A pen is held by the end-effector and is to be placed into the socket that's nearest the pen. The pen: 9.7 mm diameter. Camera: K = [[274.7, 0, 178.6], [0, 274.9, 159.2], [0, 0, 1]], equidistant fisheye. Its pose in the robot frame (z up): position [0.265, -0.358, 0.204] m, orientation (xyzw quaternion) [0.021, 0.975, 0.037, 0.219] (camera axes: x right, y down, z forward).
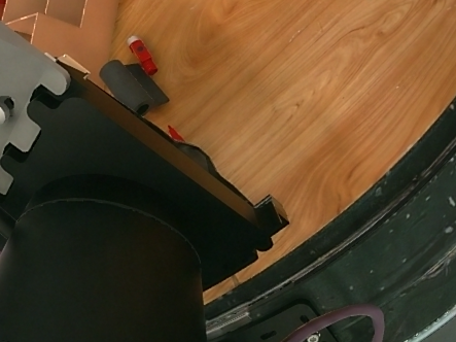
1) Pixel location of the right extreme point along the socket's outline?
(148,104)
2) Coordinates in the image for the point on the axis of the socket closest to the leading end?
(160,132)
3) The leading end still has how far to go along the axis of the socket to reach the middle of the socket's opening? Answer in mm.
24 mm
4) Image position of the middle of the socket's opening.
(142,109)
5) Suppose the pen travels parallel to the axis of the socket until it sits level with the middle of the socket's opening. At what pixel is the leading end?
(149,102)
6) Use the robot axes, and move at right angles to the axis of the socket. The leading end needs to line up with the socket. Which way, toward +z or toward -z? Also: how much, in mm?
+z, 1 mm
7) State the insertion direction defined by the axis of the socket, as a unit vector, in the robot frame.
[0.62, -0.78, 0.00]
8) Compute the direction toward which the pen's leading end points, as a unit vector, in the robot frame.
[0.59, -0.75, -0.28]
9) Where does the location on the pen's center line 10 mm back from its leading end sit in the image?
(174,135)
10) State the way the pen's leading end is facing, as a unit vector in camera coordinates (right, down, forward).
[-0.46, -0.76, 0.46]
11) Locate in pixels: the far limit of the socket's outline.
(144,112)
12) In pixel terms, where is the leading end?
(168,125)
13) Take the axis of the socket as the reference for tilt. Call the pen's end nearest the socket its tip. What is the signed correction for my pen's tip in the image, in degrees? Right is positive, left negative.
-6°
